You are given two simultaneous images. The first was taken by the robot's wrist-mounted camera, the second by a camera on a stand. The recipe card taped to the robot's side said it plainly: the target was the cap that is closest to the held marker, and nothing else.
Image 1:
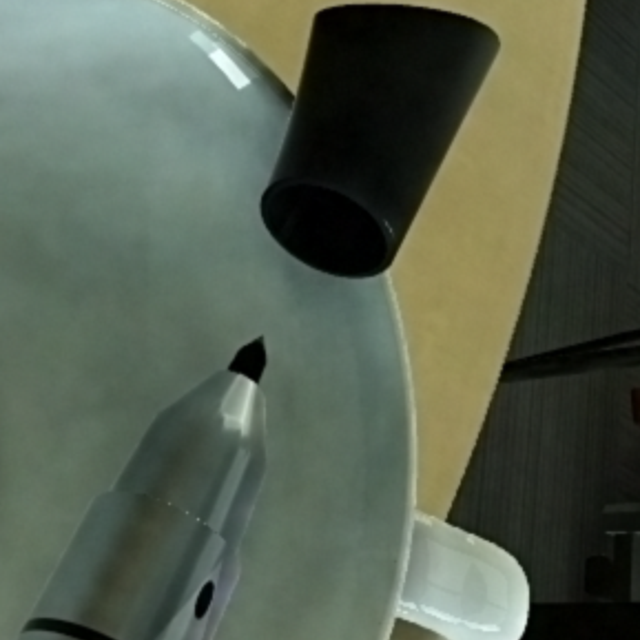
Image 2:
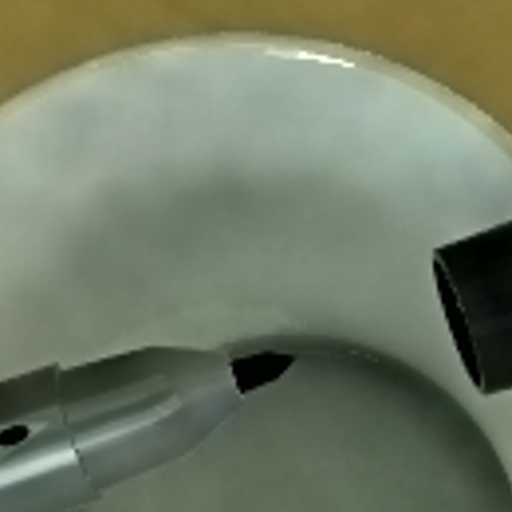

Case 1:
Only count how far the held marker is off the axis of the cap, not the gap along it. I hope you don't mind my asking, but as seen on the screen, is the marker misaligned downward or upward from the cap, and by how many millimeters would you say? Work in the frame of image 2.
Upward, 1.8 mm
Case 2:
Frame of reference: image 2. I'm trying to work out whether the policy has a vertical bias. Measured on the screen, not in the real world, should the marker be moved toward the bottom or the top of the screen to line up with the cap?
Bottom
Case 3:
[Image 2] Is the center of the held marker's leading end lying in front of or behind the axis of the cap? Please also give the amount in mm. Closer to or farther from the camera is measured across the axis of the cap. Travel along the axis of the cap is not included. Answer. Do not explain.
in front, 0.2 mm
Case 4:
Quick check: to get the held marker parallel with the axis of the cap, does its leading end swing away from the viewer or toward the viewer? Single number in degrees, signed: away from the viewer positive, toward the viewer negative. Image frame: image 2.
-1
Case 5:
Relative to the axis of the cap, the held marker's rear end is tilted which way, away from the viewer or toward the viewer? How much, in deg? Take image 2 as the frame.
toward, 1°
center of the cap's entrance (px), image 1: (326, 229)
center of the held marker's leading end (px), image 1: (263, 334)
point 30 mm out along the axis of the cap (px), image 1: (211, 452)
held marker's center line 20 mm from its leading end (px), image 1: (182, 502)
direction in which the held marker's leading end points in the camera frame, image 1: [0.37, -0.67, 0.64]
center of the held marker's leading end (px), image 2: (299, 356)
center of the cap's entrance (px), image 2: (457, 323)
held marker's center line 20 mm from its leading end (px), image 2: (116, 418)
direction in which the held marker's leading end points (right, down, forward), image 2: [0.95, -0.32, 0.00]
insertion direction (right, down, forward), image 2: [0.95, -0.31, -0.02]
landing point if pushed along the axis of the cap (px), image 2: (452, 306)
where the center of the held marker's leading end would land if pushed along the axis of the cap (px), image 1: (324, 218)
